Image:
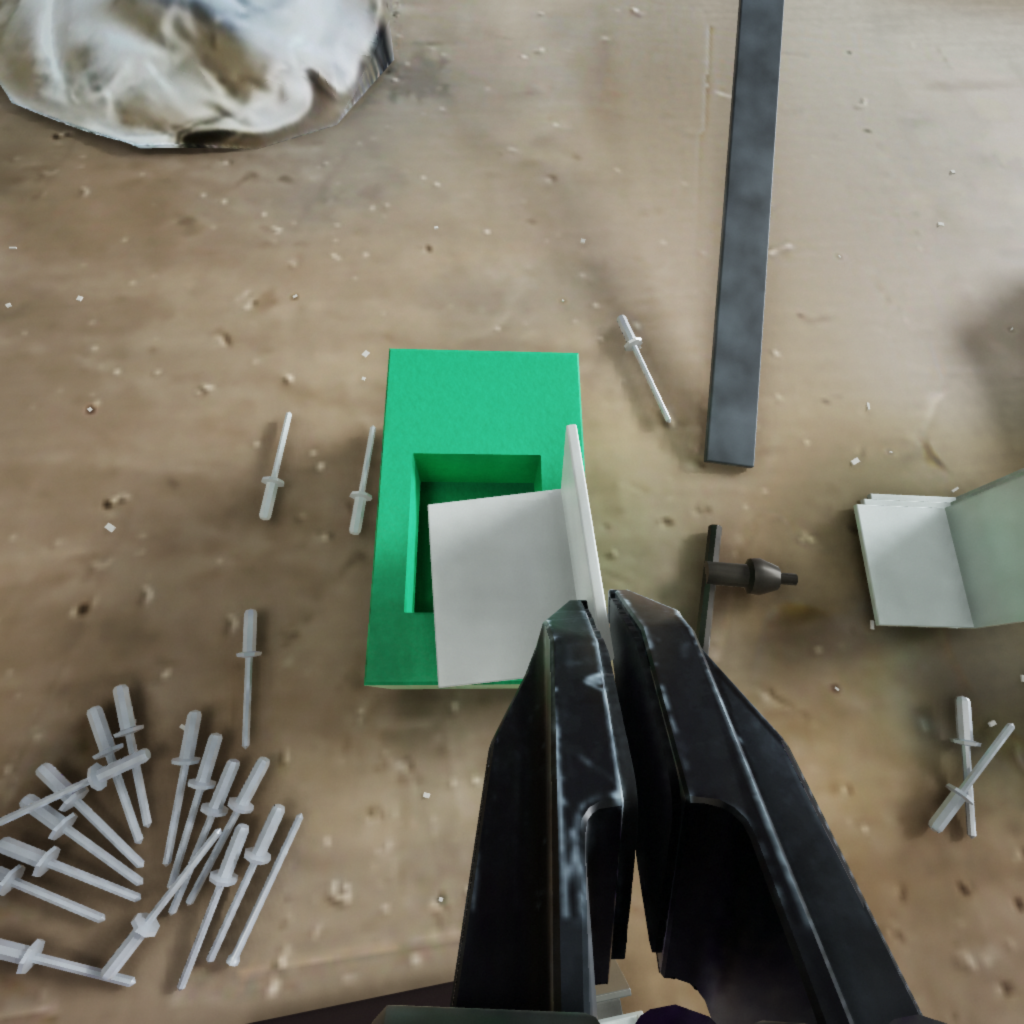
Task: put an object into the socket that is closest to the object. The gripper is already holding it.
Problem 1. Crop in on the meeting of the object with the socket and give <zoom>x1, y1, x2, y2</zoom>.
<zoom>260, 400, 800, 940</zoom>
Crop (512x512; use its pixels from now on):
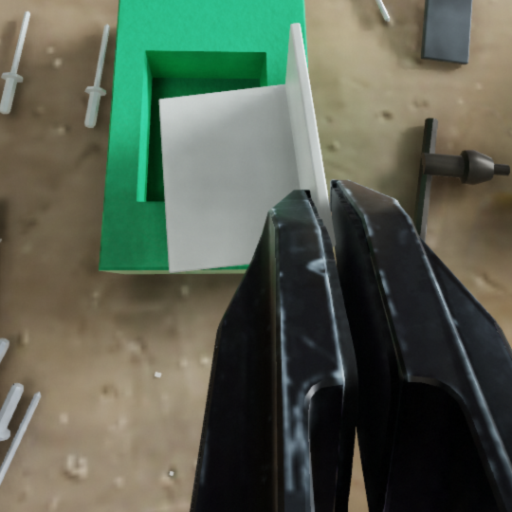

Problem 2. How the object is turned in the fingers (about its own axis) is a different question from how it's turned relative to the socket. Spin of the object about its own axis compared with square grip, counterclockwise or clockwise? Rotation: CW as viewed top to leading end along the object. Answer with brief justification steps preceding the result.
Across its leading end, its midline runs from (164, 182) to (304, 166)
Square in the fingers, that would run from (164, 174) to (305, 174)
So it's rolled about 7° counterclockwise
Answer: counterclockwise

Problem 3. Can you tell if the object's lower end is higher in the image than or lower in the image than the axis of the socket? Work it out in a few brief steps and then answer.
Leading end at (234, 174), socket at (204, 122)
Gap along the axis ≈ 12.0 mm
Pushed straight in, it lands at (232, 183)
Its miss has a component of 60.6 px toward the bottom of the picture
Scale that way ≈ 3.64 px/mm
Offset = 60.6 / 3.64 = 16.6 mm
Answer: lower

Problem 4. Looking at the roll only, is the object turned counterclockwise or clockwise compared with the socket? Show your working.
Across its leading end, its midline runs from (164, 182) to (304, 166)
Matched to the socket, that would run from (164, 175) to (305, 173)
So it's rolled about 6° counterclockwise
Answer: counterclockwise

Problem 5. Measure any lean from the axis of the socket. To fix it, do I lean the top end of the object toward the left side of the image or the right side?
Right side

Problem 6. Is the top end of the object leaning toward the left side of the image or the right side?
Left side

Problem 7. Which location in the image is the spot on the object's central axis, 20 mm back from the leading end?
(228, 154)

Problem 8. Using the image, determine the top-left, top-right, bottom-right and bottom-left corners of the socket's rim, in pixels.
(144, 50), (266, 52), (270, 201), (136, 201)

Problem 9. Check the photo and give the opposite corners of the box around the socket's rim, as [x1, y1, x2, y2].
[136, 50, 270, 201]

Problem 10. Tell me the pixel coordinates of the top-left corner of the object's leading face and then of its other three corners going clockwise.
(160, 101), (292, 85), (318, 256), (170, 273)

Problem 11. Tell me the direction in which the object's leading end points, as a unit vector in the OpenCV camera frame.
[0.05, 0.32, 0.94]

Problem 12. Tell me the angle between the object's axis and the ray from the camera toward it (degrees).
12

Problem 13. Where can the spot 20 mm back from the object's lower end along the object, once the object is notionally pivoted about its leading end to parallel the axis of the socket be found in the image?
(238, 154)

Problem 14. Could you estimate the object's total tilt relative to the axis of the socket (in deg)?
6
